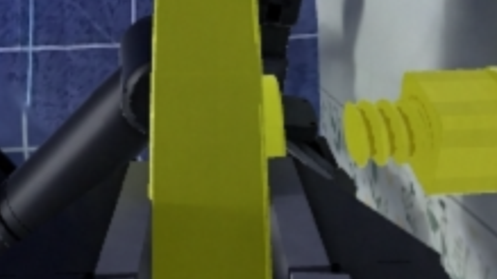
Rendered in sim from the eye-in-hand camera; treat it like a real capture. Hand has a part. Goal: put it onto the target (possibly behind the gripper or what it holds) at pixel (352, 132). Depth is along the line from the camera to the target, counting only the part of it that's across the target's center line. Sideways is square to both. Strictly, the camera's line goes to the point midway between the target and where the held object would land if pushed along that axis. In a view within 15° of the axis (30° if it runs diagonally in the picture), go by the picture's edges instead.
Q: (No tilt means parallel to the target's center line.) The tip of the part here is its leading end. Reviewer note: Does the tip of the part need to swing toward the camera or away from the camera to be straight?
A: The tip needs to swing 3.5° away from the camera.
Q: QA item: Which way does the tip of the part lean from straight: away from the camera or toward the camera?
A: The tip leans 3.5° toward the camera.
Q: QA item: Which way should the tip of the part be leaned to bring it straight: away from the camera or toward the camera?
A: The tip should be leaned 3.5° away from the camera.
